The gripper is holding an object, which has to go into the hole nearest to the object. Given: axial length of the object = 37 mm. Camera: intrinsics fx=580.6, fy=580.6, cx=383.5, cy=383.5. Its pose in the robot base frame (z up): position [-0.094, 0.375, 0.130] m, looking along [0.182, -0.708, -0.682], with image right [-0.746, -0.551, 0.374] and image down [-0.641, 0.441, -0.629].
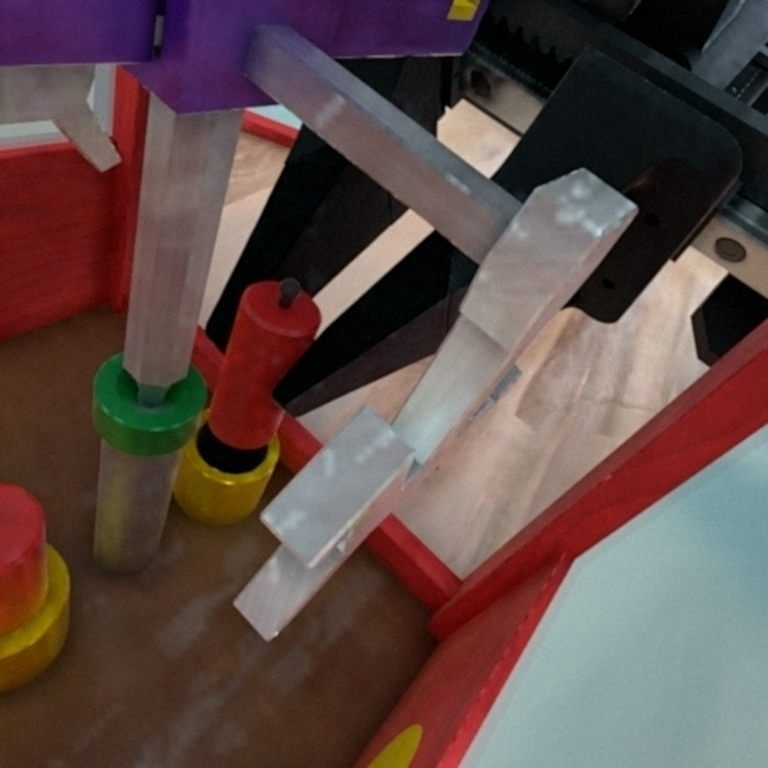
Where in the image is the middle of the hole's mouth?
(233, 442)
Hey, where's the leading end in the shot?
(242, 423)
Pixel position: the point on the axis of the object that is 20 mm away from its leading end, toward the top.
(266, 354)
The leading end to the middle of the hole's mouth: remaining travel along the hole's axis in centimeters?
0.64 cm
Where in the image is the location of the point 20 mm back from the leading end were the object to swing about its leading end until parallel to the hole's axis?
(264, 359)
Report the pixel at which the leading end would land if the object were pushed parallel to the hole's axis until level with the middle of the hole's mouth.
(235, 441)
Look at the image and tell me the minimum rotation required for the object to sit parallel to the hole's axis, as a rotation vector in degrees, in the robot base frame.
[-3, -2, 0]
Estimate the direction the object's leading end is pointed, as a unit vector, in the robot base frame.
[-0.03, 0.06, -1.00]
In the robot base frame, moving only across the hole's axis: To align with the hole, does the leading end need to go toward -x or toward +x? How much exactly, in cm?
0.01 cm +x
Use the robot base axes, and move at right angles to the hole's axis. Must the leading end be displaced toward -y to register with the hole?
No
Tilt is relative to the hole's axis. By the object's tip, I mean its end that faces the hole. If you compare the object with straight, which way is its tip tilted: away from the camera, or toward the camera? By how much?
Toward the camera, 3.8 degrees
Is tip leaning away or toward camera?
toward
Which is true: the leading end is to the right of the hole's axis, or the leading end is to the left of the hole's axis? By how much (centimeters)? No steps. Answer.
0.04 cm right
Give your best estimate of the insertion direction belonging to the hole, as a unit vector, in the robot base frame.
[0.00, 0.00, -1.00]
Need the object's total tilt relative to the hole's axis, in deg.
3.8
